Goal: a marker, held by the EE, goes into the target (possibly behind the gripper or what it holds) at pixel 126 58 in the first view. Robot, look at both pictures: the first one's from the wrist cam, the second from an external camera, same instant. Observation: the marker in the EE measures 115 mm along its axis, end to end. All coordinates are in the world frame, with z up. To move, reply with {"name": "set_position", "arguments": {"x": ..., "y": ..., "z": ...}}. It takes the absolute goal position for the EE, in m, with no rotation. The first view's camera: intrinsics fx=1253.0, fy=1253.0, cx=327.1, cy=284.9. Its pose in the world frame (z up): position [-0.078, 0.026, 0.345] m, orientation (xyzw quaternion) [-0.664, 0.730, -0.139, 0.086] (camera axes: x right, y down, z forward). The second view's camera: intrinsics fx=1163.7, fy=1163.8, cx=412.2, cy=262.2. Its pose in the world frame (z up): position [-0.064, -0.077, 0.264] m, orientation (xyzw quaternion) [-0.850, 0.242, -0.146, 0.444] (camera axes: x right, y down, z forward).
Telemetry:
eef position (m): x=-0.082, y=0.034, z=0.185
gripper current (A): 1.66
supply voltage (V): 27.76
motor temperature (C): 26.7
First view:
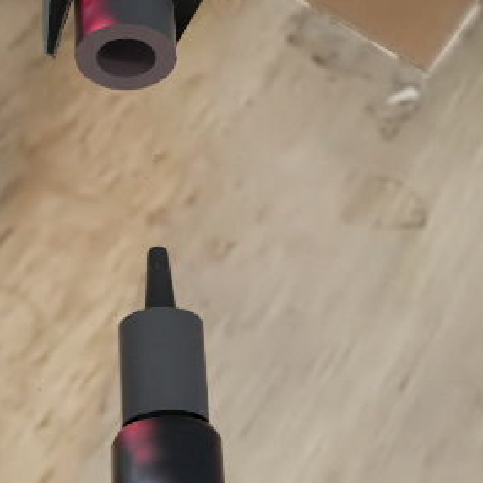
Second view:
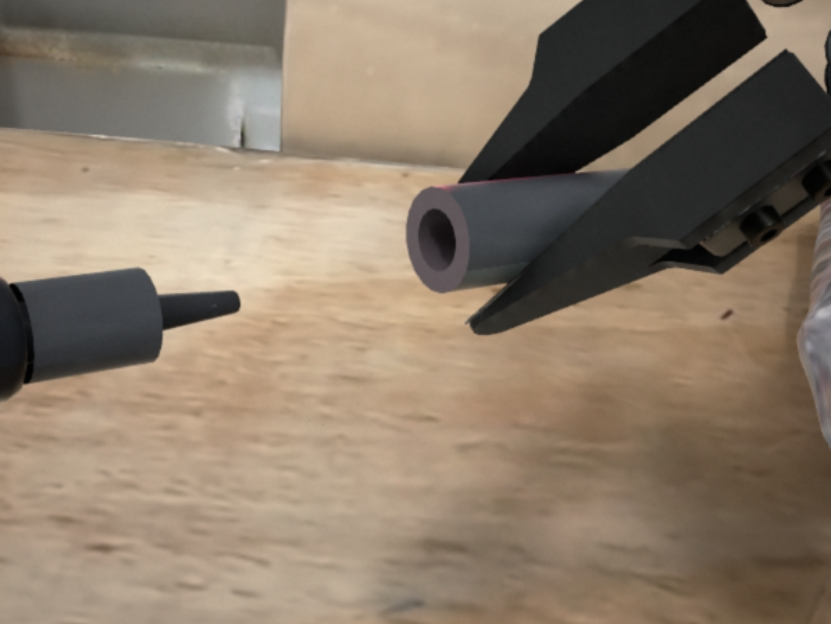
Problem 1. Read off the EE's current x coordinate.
-0.082 m
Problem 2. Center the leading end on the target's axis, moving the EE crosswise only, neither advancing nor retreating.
{"name": "set_position", "arguments": {"x": -0.081, "y": 0.037, "z": 0.188}}
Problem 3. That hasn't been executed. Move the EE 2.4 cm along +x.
{"name": "set_position", "arguments": {"x": -0.058, "y": 0.034, "z": 0.185}}
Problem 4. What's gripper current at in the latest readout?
1.66 A
